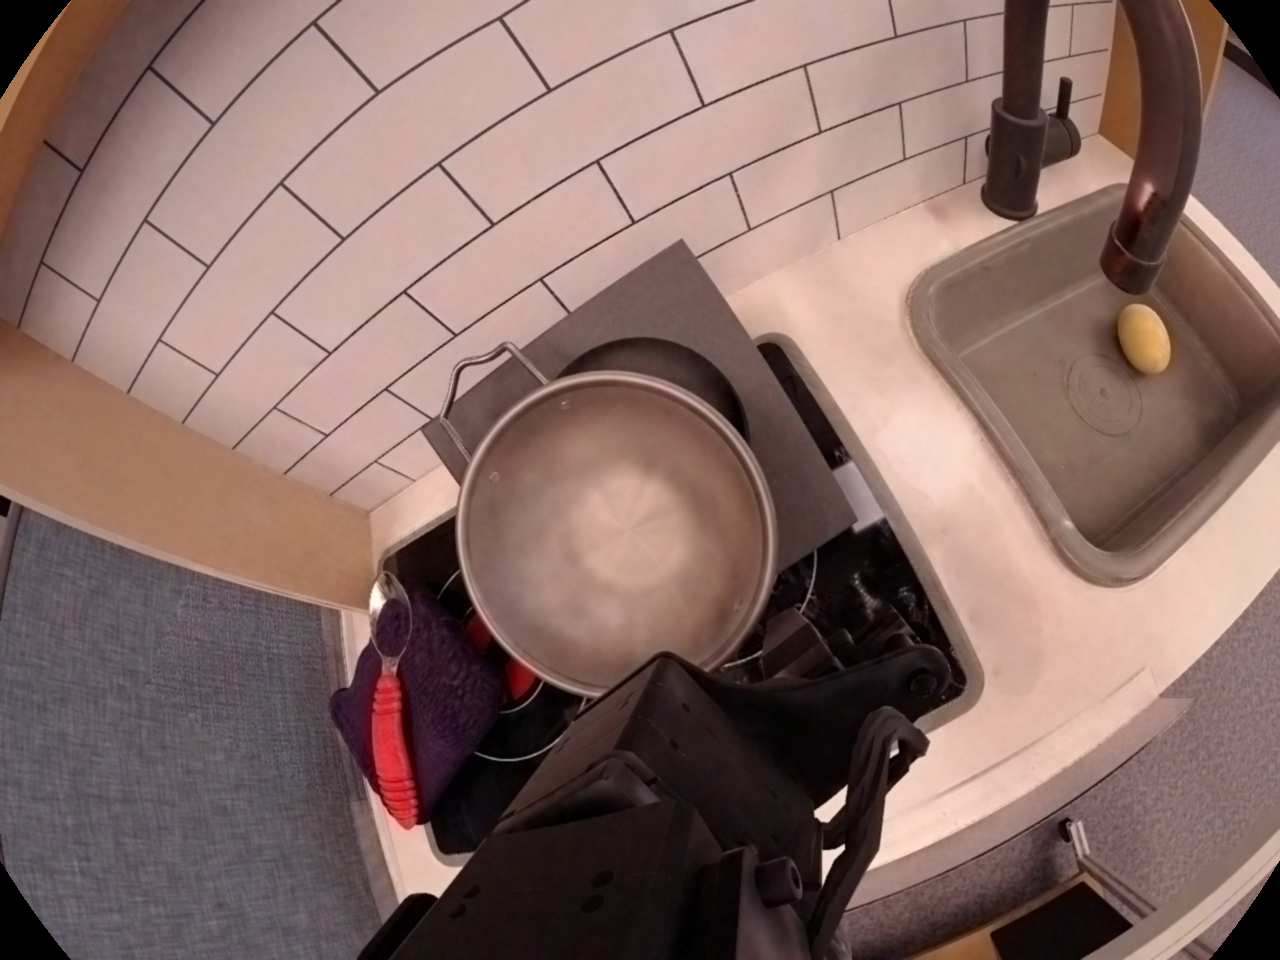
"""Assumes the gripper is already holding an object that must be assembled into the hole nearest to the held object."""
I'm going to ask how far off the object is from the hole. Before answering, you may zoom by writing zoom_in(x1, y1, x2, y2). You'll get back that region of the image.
zoom_in(360, 160, 940, 740)
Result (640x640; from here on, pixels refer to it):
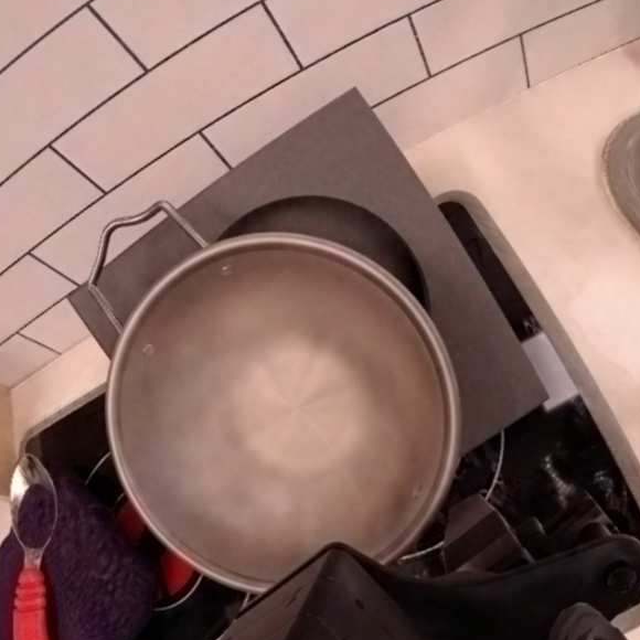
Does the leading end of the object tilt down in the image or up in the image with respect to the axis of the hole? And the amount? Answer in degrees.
Down, 10 degrees
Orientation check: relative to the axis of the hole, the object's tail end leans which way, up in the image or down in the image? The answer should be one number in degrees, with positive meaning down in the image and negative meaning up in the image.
-10
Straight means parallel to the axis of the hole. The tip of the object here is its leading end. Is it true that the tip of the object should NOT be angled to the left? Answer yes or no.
no
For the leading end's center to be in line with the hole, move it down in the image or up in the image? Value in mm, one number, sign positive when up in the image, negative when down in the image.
26
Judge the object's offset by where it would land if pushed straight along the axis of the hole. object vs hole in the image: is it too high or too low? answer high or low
low
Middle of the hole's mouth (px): (310, 318)
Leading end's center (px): (295, 407)
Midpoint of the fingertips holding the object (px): (425, 572)
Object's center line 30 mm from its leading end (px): (267, 423)
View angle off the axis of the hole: 10 degrees
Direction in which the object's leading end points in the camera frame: [0.22, -0.05, 0.97]
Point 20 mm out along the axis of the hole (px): (307, 329)
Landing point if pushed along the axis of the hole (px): (297, 397)
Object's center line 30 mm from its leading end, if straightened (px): (289, 444)
